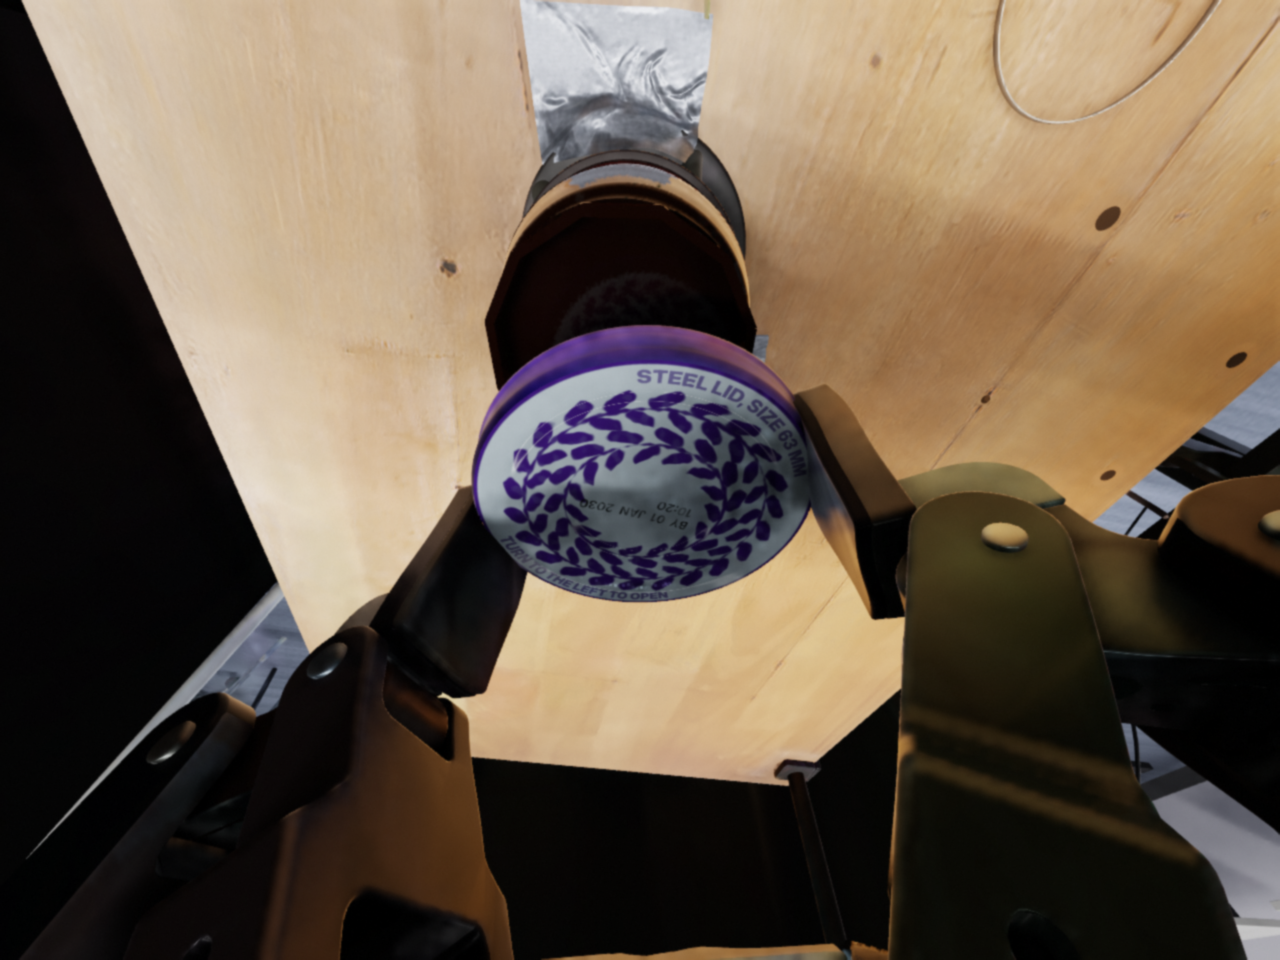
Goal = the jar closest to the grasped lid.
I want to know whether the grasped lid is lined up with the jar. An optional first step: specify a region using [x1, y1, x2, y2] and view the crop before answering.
[350, 0, 1070, 720]
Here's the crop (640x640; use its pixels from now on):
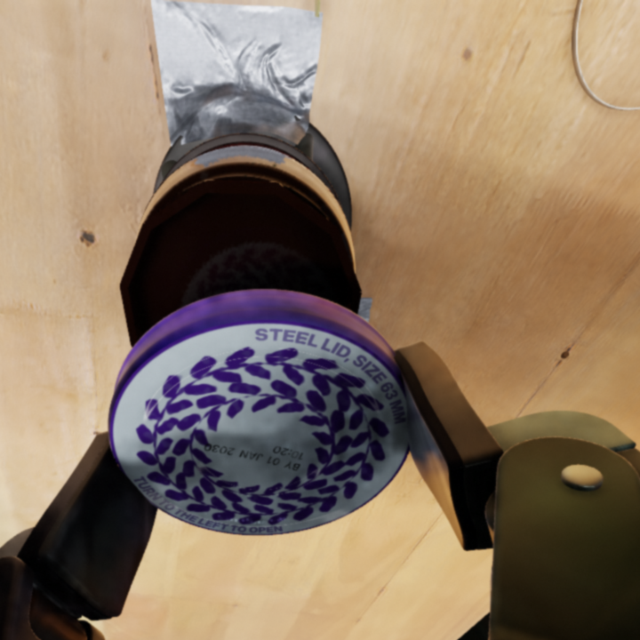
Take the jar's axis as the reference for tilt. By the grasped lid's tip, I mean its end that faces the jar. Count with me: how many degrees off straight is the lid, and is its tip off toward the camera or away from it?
6 degrees, toward the camera.
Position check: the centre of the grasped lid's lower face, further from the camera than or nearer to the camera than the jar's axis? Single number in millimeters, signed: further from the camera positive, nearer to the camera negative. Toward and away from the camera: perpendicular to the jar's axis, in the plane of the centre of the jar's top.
17.8
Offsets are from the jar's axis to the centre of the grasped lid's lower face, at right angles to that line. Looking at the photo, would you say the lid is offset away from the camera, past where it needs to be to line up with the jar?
Yes
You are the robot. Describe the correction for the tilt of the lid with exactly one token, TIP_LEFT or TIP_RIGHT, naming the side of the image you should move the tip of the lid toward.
TIP_RIGHT
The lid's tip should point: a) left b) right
b
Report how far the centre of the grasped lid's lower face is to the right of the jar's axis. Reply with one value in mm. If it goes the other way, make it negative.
5.9
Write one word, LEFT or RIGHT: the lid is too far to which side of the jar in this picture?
RIGHT
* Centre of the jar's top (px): (241,320)
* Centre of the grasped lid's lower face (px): (261,427)
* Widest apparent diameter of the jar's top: 243 px
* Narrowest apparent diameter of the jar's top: 234 px
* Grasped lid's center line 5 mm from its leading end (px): (261,442)
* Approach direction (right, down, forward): [0.00, -0.59, 0.81]
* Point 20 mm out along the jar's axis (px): (237,354)
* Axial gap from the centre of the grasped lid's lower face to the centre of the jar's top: 21.2 mm
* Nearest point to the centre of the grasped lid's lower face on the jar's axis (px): (237,357)
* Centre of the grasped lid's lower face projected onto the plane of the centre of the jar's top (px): (260,382)
